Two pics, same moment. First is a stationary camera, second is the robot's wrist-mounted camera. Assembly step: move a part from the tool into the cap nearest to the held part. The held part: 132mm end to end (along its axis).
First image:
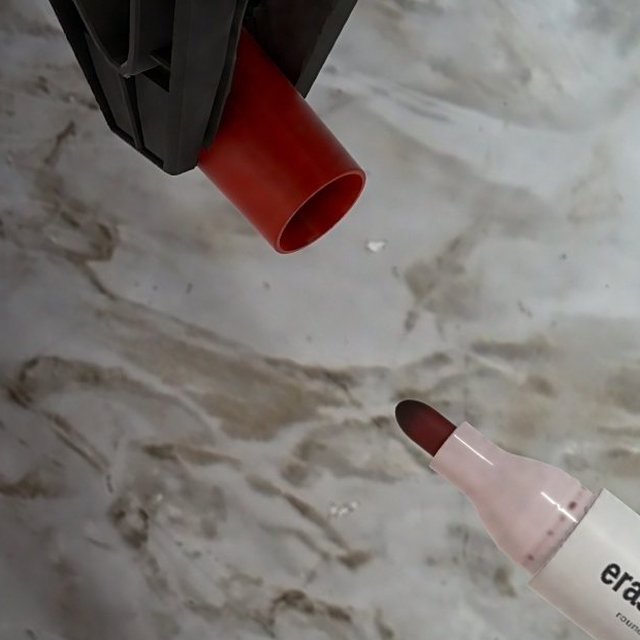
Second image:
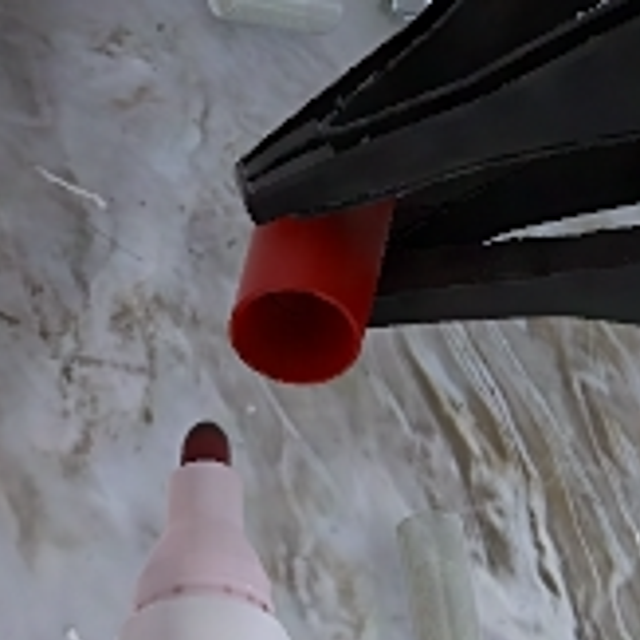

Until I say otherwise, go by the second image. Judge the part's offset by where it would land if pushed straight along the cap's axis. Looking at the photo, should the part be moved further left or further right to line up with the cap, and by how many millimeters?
Further right, 6.8 mm

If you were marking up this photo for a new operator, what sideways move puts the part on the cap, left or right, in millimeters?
Right, 6.8 mm

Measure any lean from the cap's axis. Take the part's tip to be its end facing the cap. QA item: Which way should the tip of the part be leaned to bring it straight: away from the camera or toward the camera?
The tip should be leaned 4.4° away from the camera.

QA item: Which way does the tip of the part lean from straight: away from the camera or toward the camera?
The tip leans 4.4° toward the camera.

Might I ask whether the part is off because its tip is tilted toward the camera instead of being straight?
Yes

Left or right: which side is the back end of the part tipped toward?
Right

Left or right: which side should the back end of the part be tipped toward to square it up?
Left

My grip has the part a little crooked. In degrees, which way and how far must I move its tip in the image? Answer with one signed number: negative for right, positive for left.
-9.8°

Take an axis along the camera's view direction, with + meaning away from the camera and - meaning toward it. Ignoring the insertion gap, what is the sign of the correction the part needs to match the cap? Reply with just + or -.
+
